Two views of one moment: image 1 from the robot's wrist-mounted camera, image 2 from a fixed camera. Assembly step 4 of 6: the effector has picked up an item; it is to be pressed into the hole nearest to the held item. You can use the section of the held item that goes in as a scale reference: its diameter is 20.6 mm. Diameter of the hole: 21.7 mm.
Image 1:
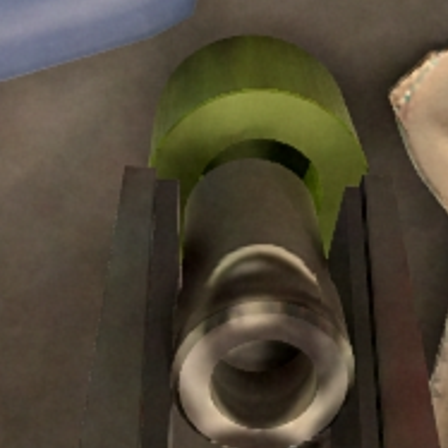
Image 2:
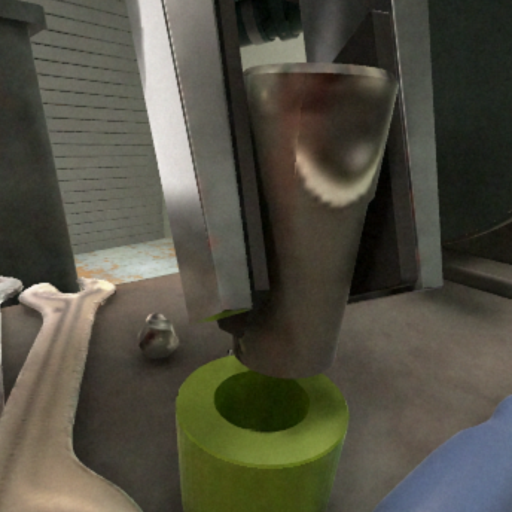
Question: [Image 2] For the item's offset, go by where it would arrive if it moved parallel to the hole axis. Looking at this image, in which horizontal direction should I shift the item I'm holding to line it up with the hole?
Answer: To the left.
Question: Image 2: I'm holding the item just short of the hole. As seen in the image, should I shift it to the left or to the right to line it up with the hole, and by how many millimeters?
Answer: To the left, 3 mm
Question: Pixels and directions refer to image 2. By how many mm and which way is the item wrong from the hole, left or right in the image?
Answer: 3 mm right
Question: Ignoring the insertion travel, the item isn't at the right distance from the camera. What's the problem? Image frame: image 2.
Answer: It's too close to the camera.
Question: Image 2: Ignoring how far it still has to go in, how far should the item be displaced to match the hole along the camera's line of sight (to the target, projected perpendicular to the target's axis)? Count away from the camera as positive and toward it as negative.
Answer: +2 mm
